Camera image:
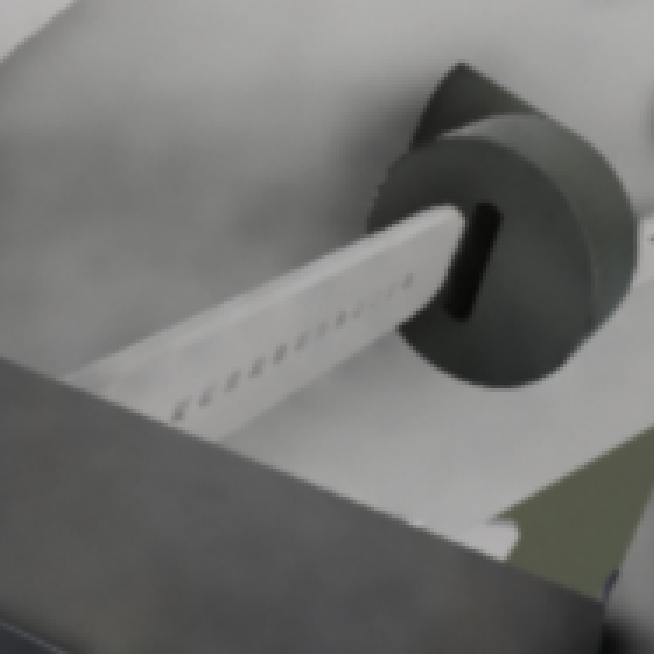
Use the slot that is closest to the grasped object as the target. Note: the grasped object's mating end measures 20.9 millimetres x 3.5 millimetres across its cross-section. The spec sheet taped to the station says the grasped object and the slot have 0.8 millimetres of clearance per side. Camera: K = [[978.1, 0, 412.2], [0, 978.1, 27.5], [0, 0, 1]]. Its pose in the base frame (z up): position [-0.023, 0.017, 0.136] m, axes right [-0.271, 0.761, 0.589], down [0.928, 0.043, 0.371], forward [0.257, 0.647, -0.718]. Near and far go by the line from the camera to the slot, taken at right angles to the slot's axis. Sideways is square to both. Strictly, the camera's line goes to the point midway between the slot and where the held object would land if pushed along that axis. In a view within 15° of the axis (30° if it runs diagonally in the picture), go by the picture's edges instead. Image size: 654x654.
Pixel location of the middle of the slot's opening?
(472,262)

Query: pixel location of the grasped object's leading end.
(451,246)

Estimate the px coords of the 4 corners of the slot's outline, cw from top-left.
(478,198), (504,211), (466,326), (441,311)

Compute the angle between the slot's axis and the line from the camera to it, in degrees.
32.7

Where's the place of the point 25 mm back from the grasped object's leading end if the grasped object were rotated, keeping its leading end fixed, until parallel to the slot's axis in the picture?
(372,292)

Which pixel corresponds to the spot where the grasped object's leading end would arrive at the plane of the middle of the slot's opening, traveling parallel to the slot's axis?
(454,244)

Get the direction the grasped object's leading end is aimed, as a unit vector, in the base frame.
[0.00, 0.94, -0.33]

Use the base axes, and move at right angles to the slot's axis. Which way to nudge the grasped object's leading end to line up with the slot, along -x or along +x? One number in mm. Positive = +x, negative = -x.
1.3

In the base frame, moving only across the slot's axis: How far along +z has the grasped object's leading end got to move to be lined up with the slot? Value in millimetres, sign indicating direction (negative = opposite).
4.0

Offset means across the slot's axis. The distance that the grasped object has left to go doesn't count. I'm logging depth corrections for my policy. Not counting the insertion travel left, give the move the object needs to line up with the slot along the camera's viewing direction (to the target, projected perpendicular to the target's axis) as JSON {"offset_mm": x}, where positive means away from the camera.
{"offset_mm": -1.4}

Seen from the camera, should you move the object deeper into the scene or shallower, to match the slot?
Shallower

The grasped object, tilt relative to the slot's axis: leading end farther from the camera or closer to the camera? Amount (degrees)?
0.6° closer

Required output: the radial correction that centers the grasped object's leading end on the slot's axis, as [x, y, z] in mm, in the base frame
[1.3, 1.5, 4.0]

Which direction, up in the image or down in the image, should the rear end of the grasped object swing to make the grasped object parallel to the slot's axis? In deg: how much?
0.6° down

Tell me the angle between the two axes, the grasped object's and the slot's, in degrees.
0.9
